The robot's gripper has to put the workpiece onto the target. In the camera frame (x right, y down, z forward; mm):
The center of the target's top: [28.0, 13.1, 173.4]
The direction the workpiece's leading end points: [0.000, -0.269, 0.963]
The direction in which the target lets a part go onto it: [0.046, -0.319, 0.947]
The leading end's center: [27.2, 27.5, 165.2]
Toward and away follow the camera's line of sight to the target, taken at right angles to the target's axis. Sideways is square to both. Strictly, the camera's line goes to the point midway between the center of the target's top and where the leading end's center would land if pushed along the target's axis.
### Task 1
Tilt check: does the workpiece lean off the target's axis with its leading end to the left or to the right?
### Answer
left

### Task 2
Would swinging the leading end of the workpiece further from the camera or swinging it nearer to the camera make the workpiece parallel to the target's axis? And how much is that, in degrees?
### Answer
2° nearer

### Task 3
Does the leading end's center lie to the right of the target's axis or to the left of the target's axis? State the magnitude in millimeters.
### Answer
3.2 mm left

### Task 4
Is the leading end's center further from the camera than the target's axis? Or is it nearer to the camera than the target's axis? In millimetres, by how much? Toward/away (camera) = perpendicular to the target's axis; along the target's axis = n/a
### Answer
10.5 mm further
